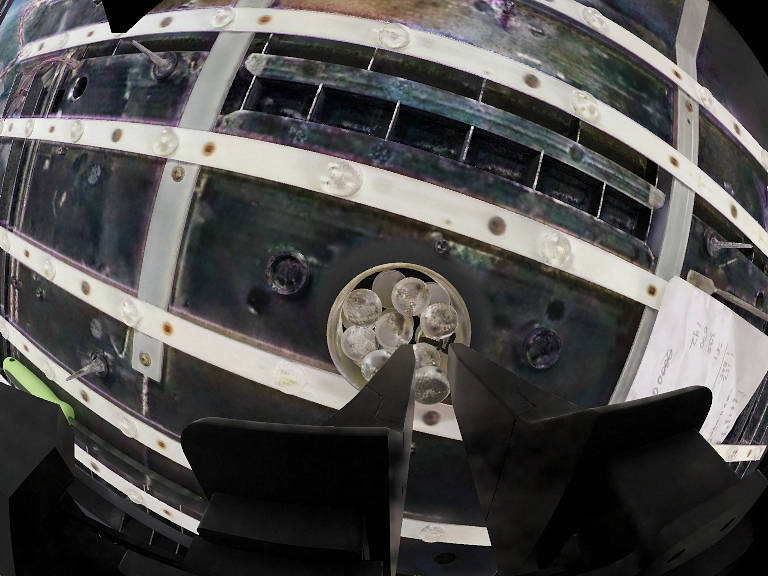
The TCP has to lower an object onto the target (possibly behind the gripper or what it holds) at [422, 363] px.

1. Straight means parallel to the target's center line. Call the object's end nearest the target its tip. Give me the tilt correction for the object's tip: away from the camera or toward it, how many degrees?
Away from the camera, 10°
